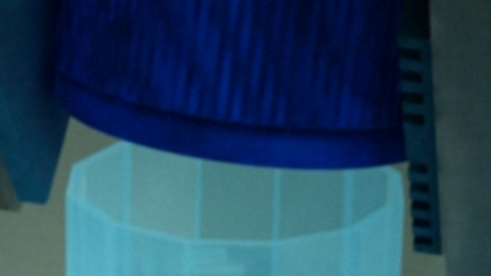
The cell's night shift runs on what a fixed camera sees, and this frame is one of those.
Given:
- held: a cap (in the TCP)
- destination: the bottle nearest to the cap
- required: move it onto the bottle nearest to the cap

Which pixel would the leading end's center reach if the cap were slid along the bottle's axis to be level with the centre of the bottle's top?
(244, 168)
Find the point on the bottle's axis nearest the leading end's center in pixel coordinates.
(236, 133)
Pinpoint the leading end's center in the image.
(245, 118)
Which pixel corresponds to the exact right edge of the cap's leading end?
(437, 140)
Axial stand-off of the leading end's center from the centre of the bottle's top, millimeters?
5.5 mm
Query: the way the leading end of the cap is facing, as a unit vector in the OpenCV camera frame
[-0.10, 0.93, 0.34]
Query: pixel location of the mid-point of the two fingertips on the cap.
(249, 147)
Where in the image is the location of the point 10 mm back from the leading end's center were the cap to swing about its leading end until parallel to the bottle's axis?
(248, 26)
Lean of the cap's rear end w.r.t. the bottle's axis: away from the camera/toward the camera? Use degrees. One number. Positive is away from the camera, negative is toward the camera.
+5
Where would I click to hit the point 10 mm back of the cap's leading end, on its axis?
(257, 25)
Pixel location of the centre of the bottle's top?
(234, 183)
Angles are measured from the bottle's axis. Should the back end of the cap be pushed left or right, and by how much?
Left, 5°
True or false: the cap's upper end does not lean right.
false
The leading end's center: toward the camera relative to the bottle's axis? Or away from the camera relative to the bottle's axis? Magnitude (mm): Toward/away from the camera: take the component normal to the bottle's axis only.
Away, 4.9 mm
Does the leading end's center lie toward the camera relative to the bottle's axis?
No
